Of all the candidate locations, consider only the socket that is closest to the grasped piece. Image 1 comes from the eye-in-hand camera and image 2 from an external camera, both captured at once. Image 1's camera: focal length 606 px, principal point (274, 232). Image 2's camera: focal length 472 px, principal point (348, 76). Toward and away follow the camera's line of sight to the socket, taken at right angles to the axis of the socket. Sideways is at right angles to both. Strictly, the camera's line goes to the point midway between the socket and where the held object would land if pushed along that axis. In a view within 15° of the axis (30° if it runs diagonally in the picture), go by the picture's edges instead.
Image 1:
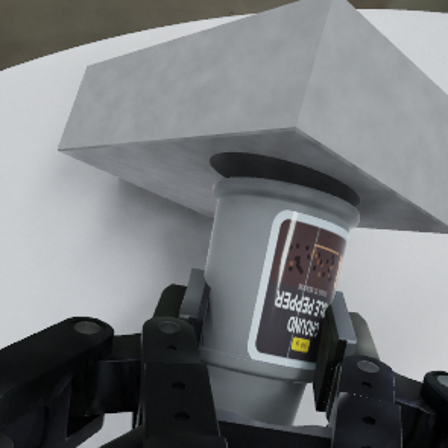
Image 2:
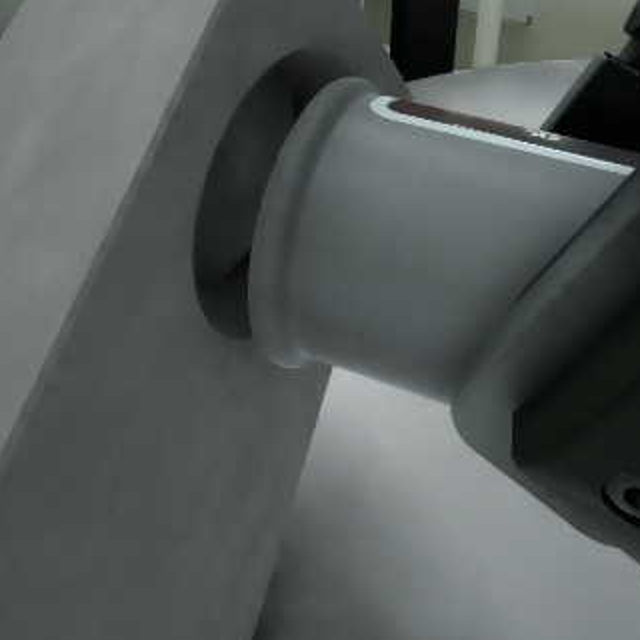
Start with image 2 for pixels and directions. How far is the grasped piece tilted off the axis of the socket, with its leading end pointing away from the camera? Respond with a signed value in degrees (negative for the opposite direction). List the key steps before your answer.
If it were straight, the grasped piece would be seen about 65° from end-on
It's seen about 68° from end-on
Its back end leans 68 - 65 = 3° farther from the camera, so its leading end points closer to the camera
Final answer: -3
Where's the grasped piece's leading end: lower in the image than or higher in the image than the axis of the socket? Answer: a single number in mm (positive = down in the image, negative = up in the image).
2.1
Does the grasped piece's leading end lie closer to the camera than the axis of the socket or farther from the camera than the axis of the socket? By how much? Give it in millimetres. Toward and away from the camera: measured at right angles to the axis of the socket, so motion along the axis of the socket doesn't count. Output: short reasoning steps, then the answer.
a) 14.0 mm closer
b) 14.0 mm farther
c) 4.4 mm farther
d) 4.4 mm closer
Image 2: leading end at (323, 209), socket at (298, 187)
Image 1: leading end at (287, 198), socket at (284, 183)
Let g be the gap along the axis, d the offset away from image 2's camera, and s the offset downward in image 2
s ≈ 2.1 mm
In image 2 it looks 5.0 mm out along the axis: 0.88 g + 0.48 d - 0.01 s = 5.0
In image 1 it looks 2.2 mm across the axis (right is positive): 0.79 d - 0.61 s = 2.2
Solving: g = 3.3 mm, d = 4.4 mm
Final answer: c
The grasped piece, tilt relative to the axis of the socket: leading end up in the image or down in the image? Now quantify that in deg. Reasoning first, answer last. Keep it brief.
Leading end at (323, 209)
30 mm back along its center line: (512, 266)
If it were straight, that would be at (511, 270)
The difference has a component of 3.6 px up in the image
At about 7.5 px/mm, that's 3.6 / 7.5 = 0.5 mm
Its back end leans asin(0.5 / 30) = 1° that way, so its leading end points down in the image
Final answer: down, 1°
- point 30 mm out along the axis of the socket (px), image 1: (256, 280)
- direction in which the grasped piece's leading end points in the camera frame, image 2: [-0.91, -0.16, 0.38]
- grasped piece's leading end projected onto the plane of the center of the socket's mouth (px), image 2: (306, 203)
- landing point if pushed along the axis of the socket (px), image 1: (290, 188)
